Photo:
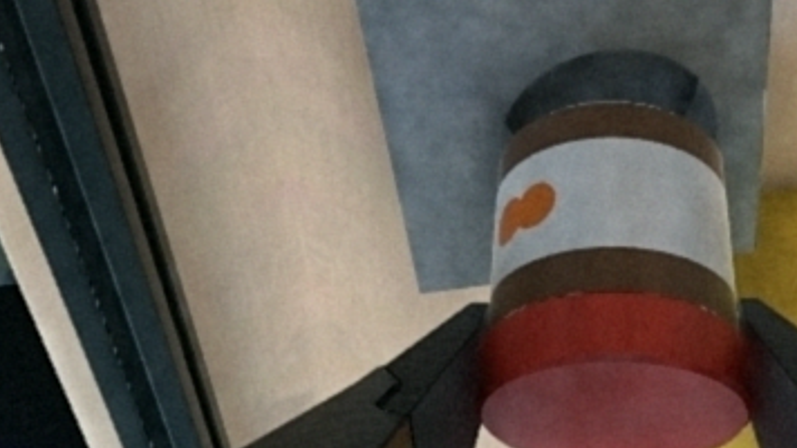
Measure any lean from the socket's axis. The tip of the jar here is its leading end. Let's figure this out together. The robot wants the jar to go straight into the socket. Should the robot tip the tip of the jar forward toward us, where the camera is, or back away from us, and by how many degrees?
Back away from us, 11 degrees.
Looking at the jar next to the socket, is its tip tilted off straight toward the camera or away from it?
Its tip is tilted off toward the camera.
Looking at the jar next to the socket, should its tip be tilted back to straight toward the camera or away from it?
Its tip should be tilted back away from the camera.
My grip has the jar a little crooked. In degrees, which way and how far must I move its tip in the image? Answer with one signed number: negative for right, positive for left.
10°
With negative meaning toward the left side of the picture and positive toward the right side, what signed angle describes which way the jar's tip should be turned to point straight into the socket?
-10°
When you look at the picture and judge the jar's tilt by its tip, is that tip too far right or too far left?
The tip is too far right.
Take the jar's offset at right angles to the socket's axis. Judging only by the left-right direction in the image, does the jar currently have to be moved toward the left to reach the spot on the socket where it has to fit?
No
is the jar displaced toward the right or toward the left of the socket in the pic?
toward the left
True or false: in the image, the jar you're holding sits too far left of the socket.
True
